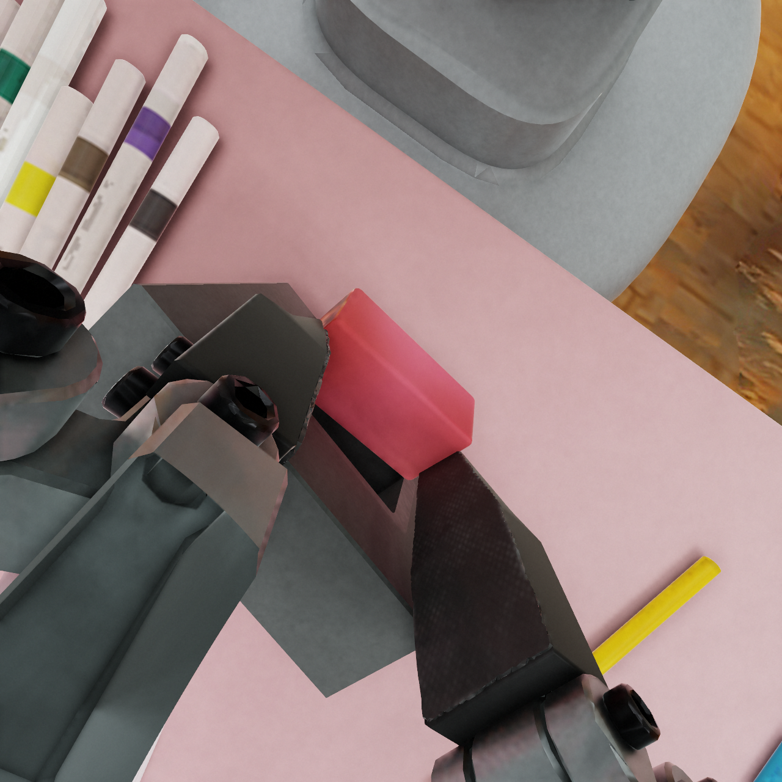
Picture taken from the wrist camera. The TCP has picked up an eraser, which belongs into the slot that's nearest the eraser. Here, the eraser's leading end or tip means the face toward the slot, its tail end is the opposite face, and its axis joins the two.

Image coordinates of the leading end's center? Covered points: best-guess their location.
[354, 409]

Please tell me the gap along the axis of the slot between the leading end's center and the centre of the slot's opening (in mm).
4.3 mm

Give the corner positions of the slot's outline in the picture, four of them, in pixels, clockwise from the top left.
[262, 353], [297, 340], [405, 474], [393, 514]

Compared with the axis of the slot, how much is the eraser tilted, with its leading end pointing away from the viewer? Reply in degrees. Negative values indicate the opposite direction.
17

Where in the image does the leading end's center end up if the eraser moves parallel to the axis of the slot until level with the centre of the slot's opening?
[340, 420]

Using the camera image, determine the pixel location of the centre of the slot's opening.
[342, 421]

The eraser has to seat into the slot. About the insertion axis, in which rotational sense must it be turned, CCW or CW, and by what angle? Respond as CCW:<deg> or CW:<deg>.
CW:15

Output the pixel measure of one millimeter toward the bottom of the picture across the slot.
4.2

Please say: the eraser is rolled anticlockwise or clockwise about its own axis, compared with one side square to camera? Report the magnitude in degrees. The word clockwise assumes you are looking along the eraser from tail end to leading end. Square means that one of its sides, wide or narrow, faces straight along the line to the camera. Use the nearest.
anticlockwise, 19°

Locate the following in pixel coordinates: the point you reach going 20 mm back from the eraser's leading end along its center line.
[414, 363]

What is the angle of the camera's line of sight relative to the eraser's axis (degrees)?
52°
